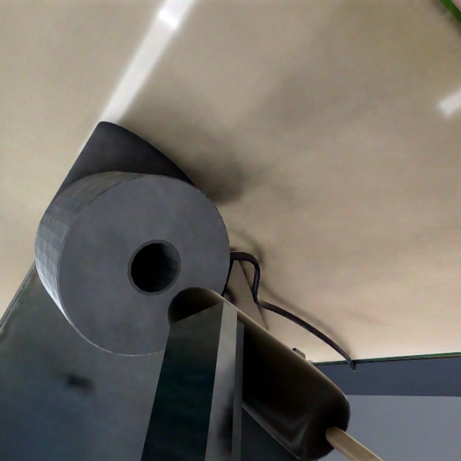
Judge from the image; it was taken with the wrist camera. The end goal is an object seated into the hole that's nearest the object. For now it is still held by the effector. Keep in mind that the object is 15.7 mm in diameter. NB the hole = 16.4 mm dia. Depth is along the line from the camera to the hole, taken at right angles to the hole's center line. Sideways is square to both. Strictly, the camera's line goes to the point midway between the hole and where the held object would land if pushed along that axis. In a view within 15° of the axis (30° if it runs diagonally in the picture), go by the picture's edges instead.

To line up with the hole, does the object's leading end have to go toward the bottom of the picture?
No

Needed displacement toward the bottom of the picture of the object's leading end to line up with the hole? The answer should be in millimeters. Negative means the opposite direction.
-5.3

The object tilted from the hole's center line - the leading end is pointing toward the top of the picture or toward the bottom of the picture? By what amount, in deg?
Up, 5 degrees

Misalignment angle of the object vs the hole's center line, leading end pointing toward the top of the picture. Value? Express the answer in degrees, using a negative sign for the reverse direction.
5
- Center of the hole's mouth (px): (155, 267)
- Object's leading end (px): (187, 308)
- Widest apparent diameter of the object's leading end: 50 px
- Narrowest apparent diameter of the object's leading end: 39 px
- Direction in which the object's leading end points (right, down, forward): [-0.52, -0.22, 0.83]
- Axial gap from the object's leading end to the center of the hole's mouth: 25.7 mm
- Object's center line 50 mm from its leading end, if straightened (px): (327, 397)
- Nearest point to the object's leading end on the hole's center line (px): (194, 288)
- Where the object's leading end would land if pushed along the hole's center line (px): (149, 283)
